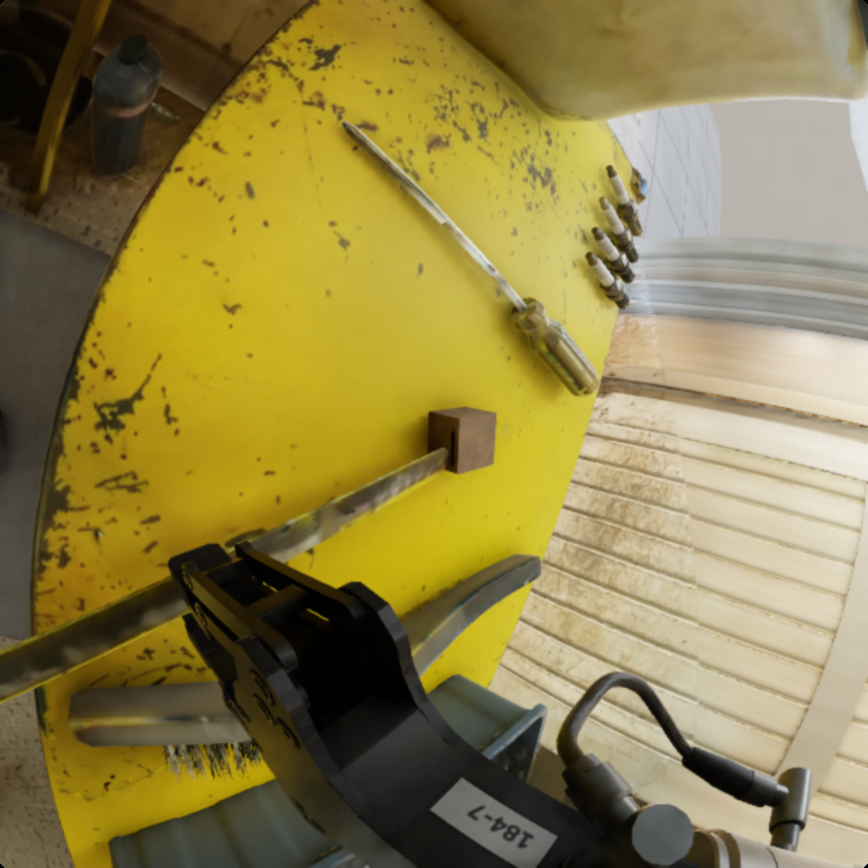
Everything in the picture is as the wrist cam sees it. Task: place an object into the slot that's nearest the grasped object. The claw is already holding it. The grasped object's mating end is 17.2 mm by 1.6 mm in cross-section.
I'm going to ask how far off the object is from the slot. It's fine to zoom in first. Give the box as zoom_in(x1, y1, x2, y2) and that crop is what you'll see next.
zoom_in(350, 410, 490, 550)
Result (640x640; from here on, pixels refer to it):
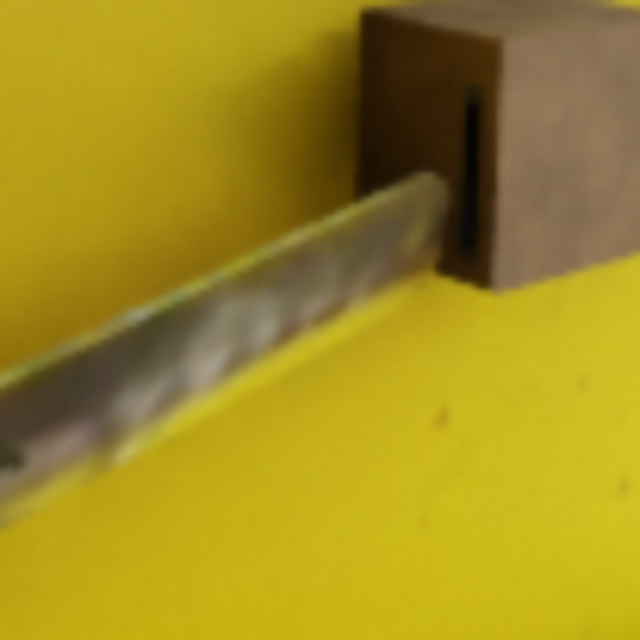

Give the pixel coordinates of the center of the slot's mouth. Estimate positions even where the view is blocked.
[471, 174]

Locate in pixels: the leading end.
[440, 224]

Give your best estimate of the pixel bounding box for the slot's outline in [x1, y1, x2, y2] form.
[461, 101, 480, 247]

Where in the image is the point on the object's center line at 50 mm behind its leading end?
[182, 356]

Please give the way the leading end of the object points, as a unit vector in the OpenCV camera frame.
[0.55, -0.23, 0.80]

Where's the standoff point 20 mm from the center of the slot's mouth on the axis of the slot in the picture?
[345, 202]

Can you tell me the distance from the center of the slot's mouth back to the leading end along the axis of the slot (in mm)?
2.2 mm

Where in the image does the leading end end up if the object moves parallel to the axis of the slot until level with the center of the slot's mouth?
[453, 221]

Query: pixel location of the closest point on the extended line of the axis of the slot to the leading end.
[458, 177]

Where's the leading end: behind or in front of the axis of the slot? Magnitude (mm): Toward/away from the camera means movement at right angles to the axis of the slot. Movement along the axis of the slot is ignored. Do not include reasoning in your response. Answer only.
behind, 5.1 mm

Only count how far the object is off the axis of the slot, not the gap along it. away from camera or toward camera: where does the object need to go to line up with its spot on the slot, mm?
toward camera, 5.1 mm

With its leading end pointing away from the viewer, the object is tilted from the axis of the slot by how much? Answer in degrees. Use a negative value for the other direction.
+13

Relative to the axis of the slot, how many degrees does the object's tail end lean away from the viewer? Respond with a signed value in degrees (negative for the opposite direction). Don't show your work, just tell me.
-13

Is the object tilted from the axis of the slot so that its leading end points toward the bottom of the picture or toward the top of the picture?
up

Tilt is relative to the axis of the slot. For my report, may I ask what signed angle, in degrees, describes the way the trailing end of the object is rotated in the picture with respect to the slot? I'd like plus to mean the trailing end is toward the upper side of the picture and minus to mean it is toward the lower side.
-8°

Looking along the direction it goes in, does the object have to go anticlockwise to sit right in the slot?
Yes

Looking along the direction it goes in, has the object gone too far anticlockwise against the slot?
No
